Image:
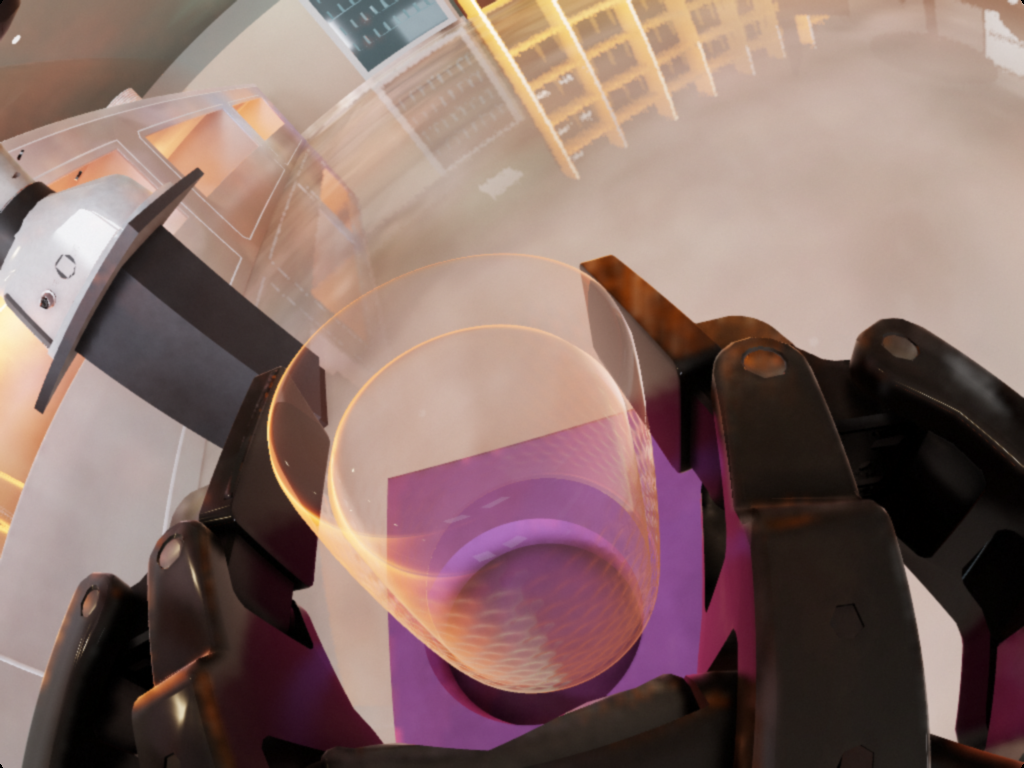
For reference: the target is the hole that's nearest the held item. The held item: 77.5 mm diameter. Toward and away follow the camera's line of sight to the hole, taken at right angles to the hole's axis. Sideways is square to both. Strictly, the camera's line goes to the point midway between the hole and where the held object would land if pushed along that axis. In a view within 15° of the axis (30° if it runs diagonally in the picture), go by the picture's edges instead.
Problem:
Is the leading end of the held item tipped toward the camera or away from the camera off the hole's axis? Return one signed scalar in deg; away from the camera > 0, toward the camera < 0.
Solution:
1

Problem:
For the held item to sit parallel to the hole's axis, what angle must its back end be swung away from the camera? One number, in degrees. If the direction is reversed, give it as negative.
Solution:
1

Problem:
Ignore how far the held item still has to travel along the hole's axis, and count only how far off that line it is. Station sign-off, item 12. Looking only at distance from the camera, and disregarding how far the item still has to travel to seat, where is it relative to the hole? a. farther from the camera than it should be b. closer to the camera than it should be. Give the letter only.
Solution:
a

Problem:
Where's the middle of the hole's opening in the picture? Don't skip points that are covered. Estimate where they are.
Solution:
[528, 615]

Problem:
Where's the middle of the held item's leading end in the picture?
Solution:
[535, 573]

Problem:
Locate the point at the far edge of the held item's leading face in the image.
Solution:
[482, 491]

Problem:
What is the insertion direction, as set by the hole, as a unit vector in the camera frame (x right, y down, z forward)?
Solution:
[0.23, 0.71, 0.67]

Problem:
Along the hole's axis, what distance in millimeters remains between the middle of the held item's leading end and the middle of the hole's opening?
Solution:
20.4 mm

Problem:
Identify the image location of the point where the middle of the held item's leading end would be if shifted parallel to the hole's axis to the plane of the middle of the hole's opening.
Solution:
[545, 593]

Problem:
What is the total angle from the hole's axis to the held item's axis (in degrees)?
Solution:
1
